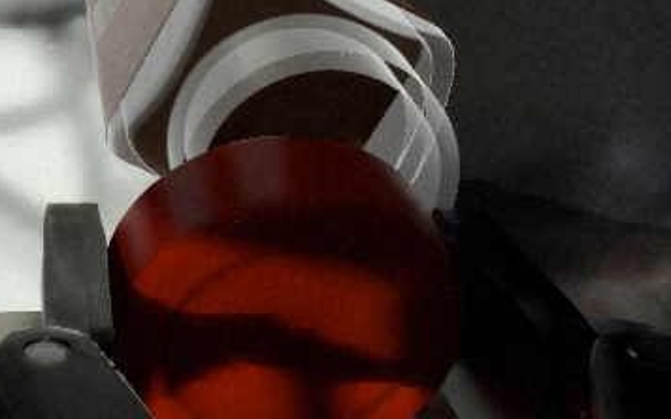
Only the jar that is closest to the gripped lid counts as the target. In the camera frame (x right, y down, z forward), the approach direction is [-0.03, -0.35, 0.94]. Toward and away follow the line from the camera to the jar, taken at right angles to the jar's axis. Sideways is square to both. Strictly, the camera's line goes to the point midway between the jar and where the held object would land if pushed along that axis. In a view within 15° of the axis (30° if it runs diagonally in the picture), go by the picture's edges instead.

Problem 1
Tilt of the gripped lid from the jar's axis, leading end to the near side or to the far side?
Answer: Near side

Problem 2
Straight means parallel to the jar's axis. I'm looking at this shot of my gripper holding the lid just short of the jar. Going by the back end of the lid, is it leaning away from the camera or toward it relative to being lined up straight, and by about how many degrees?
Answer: Away from the camera, 9°

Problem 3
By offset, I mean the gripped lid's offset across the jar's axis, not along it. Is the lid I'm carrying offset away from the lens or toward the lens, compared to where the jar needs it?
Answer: It's offset away from the lens.

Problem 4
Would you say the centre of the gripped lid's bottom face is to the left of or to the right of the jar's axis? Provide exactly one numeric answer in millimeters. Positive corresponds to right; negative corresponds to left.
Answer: -10.8

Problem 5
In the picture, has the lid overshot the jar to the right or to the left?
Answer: It has overshot to the left.

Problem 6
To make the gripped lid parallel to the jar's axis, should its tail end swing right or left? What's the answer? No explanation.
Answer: Right

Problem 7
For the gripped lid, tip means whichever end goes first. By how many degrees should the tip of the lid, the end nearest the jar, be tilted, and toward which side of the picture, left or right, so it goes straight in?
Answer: 4° to the left

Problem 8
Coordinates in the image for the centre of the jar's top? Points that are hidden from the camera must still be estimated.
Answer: (319, 184)

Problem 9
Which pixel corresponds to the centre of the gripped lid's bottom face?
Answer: (269, 273)

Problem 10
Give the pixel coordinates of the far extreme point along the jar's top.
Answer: (365, 296)

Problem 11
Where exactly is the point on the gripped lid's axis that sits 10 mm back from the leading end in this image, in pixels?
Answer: (283, 326)

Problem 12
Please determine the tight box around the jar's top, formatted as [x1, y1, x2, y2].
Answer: [180, 52, 459, 306]

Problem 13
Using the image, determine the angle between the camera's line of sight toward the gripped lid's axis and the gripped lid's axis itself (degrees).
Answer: 42°

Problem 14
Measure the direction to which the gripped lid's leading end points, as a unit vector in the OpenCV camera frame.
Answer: [-0.03, -0.50, 0.86]

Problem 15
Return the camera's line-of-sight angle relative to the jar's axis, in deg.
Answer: 30°

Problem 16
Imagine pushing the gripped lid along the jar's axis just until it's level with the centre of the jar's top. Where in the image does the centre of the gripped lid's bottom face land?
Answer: (258, 243)

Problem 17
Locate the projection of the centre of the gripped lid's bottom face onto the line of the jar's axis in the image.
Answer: (333, 211)
